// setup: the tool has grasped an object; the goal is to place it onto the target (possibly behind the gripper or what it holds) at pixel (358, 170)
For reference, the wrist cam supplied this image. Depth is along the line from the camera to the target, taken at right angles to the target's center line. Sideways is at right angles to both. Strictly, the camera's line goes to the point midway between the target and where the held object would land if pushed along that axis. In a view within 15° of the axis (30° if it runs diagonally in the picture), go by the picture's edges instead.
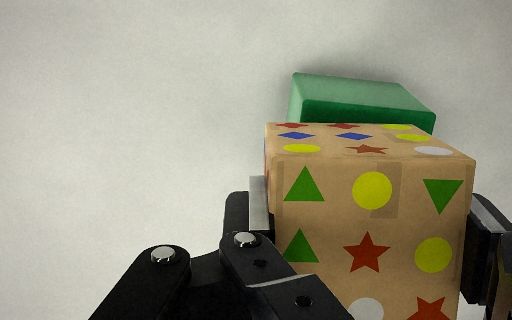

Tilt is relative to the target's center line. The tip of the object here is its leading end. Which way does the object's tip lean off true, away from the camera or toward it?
Away
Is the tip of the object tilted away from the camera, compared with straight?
Yes
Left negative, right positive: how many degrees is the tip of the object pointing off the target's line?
-3.4°
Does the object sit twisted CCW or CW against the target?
It sits twisted 4.8° CCW.
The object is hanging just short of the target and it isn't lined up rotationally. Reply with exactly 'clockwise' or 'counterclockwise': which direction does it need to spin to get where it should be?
clockwise
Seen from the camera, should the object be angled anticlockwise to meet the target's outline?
No
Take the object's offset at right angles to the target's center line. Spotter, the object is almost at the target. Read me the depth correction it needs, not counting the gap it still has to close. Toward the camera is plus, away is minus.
+1.6 mm
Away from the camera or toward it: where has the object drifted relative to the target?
Away from it
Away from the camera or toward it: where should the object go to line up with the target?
Toward it
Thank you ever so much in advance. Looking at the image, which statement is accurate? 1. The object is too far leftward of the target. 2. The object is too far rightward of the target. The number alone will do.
1
